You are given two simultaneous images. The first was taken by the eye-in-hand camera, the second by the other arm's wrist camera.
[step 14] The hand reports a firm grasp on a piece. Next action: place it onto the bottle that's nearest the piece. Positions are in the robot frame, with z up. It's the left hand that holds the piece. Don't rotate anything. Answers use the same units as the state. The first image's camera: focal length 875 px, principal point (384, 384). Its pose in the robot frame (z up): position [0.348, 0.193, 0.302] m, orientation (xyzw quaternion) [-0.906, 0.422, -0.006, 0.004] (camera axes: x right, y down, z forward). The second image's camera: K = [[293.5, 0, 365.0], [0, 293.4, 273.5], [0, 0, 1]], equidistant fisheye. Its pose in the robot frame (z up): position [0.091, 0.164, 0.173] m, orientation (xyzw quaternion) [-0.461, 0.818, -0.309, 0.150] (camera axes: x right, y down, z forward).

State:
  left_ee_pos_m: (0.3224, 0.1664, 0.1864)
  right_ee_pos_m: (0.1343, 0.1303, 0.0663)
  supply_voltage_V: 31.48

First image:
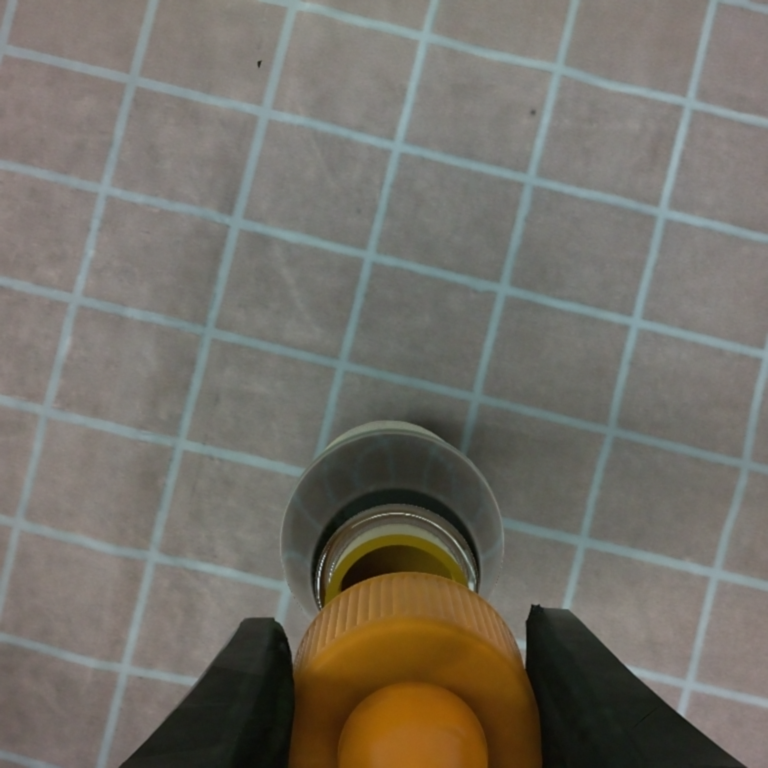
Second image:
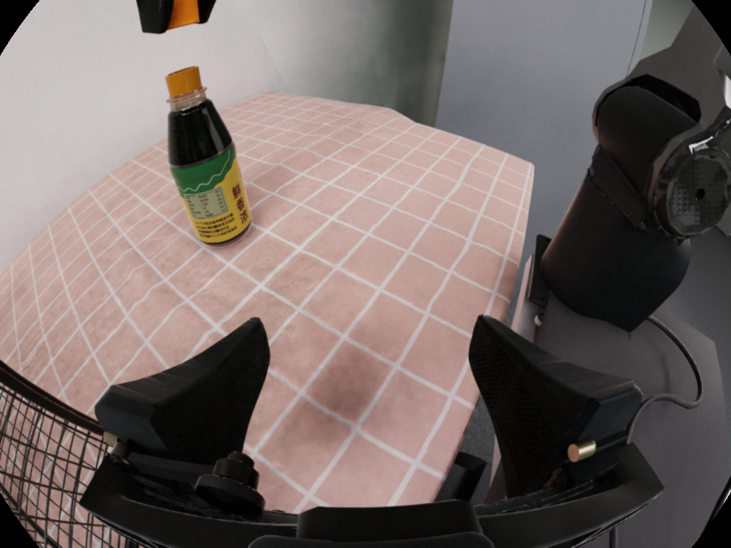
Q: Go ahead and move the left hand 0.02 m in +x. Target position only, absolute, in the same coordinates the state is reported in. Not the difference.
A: (0.3424, 0.1664, 0.1864)
